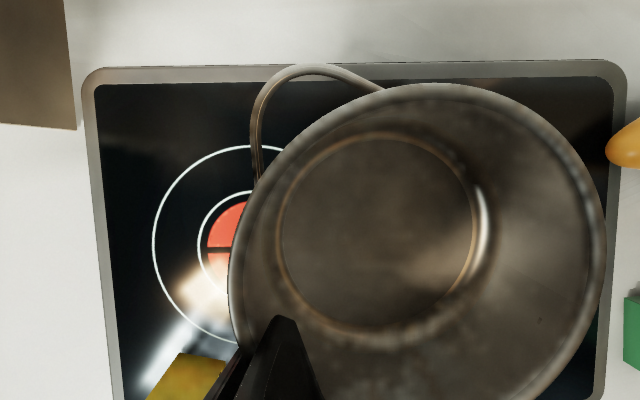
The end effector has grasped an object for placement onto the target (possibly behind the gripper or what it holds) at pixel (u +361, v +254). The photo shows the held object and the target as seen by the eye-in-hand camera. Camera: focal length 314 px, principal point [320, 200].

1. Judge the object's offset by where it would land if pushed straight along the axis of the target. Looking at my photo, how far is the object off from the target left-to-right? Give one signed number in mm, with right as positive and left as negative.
+6.2 mm
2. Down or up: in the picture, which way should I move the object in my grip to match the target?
down
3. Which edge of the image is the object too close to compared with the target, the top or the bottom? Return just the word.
top
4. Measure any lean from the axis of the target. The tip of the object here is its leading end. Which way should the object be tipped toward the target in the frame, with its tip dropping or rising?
dropping
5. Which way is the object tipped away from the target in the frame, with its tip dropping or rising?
rising
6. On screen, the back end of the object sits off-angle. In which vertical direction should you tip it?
Up
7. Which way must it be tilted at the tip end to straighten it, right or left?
right
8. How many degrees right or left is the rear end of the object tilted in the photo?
3.6° right.
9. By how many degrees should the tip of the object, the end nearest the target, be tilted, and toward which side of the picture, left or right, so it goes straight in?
3.6° to the right
